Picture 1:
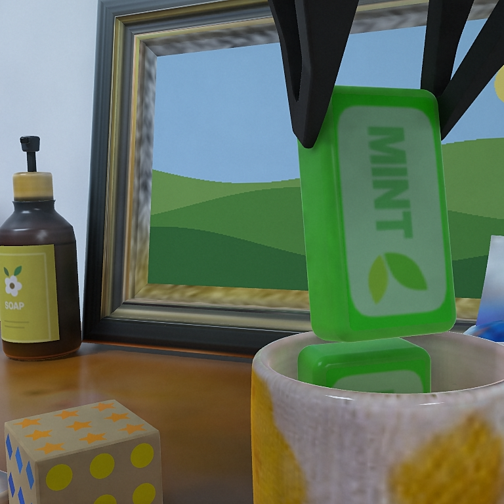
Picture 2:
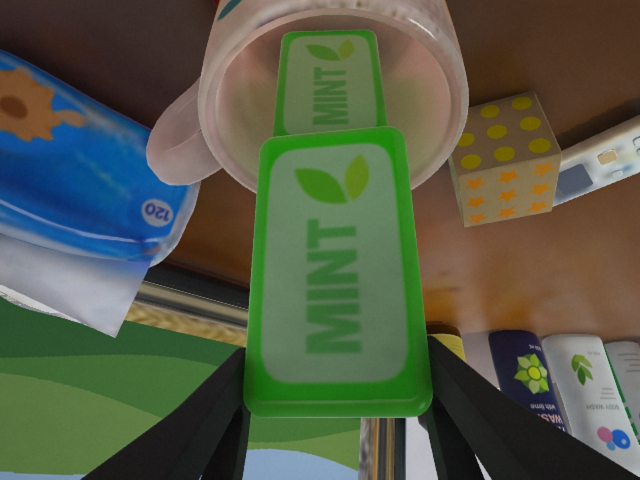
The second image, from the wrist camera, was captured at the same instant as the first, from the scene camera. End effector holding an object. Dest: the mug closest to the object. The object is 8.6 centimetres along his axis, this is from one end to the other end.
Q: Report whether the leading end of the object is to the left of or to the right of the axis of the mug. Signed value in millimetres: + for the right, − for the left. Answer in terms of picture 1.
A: 0
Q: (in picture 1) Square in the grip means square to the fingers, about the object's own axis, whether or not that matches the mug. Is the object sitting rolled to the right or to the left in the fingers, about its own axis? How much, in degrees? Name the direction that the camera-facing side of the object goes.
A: right, 6°
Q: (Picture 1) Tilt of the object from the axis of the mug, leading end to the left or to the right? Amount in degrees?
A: right, 4°
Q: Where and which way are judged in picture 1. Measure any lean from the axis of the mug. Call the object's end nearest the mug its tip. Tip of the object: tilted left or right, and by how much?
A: Right by 4°
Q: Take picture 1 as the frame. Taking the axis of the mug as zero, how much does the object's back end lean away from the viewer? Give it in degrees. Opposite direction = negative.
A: 9
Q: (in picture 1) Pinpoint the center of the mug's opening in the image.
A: [386, 354]
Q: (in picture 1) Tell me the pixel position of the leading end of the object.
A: [384, 336]
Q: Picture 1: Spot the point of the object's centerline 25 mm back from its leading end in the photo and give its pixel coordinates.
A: [379, 265]
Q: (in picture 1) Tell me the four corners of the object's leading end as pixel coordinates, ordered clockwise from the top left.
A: [315, 341], [419, 330], [456, 332], [344, 344]
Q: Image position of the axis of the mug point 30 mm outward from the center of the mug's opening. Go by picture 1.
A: [385, 269]
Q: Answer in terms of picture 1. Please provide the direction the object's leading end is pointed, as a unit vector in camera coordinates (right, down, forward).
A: [0.07, 1.00, -0.06]
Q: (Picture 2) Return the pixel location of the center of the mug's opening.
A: [332, 135]
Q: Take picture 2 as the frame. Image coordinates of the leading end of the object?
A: [333, 147]
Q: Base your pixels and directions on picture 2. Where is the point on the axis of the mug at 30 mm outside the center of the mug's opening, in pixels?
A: [333, 201]
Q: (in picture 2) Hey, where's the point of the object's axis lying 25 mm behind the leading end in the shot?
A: [334, 211]
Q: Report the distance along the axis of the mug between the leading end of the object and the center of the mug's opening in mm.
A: 6 mm
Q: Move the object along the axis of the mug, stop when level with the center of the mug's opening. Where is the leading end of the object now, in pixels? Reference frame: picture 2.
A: [333, 135]
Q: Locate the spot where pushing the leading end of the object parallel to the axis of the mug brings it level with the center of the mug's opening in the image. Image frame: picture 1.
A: [385, 354]
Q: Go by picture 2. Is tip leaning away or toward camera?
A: toward
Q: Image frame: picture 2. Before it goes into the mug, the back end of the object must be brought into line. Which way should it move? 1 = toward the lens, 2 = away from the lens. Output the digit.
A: 1
